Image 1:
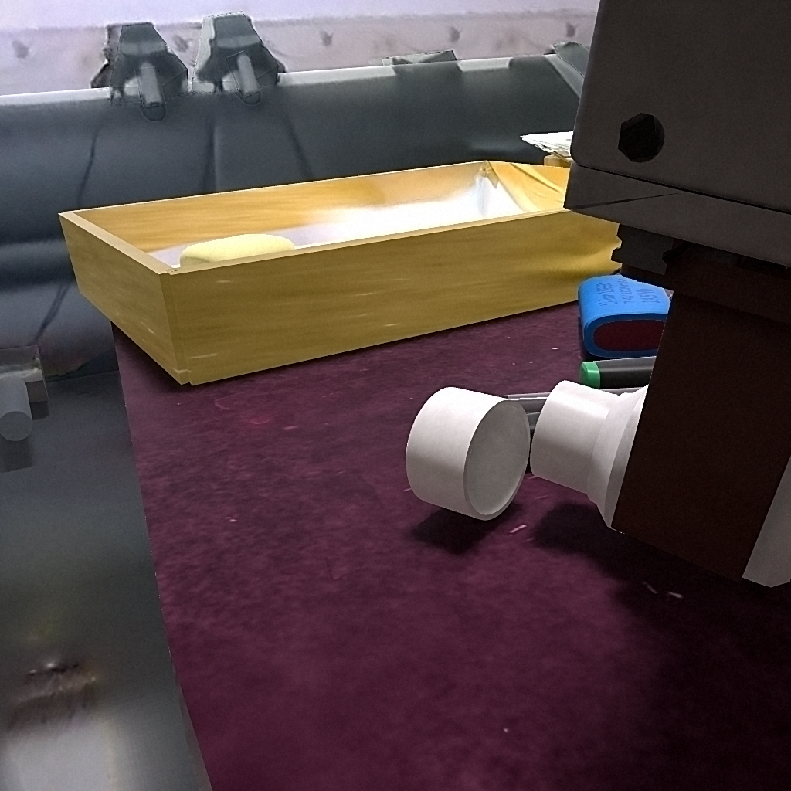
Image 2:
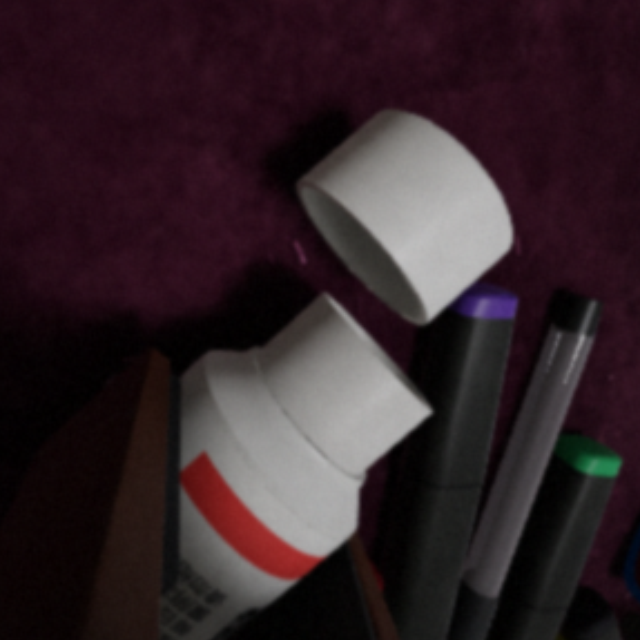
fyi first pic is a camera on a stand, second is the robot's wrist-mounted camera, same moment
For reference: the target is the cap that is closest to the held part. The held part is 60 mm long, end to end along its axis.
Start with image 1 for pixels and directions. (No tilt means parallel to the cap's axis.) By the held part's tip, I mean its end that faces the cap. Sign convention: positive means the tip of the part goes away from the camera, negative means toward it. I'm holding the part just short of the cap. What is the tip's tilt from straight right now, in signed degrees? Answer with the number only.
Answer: -9

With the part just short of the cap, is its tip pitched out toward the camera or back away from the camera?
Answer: Out toward the camera

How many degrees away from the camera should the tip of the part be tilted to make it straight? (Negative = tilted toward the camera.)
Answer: 9°

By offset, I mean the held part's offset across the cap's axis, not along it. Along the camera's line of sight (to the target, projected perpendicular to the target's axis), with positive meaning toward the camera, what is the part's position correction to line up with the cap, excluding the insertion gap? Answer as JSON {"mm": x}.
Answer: {"mm": 8}

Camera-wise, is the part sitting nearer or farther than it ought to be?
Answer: farther

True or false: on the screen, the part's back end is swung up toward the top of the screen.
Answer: False

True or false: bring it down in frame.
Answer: True
